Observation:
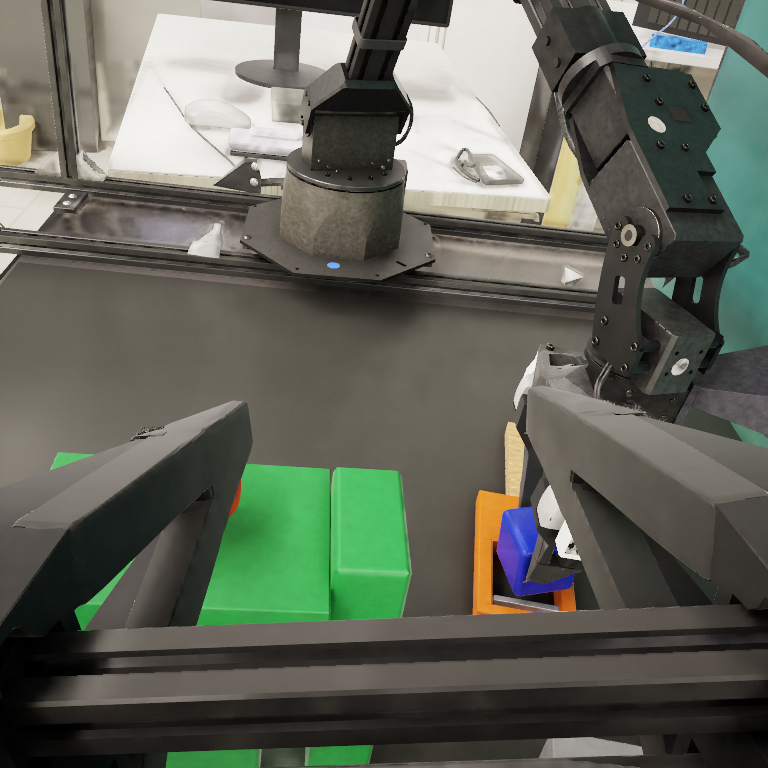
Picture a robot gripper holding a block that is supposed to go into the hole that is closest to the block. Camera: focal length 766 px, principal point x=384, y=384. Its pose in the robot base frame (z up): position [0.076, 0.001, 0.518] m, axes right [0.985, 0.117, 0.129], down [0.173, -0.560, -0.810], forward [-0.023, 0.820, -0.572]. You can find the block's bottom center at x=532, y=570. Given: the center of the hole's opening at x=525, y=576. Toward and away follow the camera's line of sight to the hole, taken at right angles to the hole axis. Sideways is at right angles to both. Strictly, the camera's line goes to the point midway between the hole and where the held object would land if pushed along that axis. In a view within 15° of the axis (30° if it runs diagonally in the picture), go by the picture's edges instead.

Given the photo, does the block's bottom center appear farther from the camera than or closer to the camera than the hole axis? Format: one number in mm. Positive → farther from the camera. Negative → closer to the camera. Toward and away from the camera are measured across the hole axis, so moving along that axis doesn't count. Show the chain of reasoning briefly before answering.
Bottom at x=532, y=570, hole at x=525, y=576
Gap along the axis ≈ 3.4 mm
Pushed straight in, it lands at x=531, y=574
Its miss has a component of 4.2 px farther from the camera
Scale that way ≈ 1.11 px/mm
Offset = 4.2 / 1.11 = 3.8 mm
Answer: 3.8

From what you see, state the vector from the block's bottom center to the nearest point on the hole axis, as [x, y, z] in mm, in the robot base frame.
[-3.9, -2.8, 0.0]

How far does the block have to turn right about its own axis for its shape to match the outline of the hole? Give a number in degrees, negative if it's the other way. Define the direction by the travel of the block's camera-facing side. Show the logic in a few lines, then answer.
Across its bottom, its midline runs from x=505, y=574 to x=559, y=567
Matched to the hole, that would run from x=503, y=567 to x=561, y=574
So it's rolled about 18° right
Answer: -18

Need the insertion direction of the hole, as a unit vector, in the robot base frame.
[0.00, 0.00, -1.00]

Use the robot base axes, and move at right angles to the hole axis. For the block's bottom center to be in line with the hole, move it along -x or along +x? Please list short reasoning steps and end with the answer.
Move right ≈ -2.9 mm, along [0.96, -0.28, 0.00]
Move farther from the camera ≈ -3.8 mm, along [0.28, 0.96, 0.00]
x: -2.9 × 0.96 + -3.8 × 0.28 = -3.8 mm
Answer: -x

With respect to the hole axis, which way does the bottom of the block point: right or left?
Right

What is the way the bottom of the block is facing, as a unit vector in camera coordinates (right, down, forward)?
[-0.03, 0.82, 0.57]
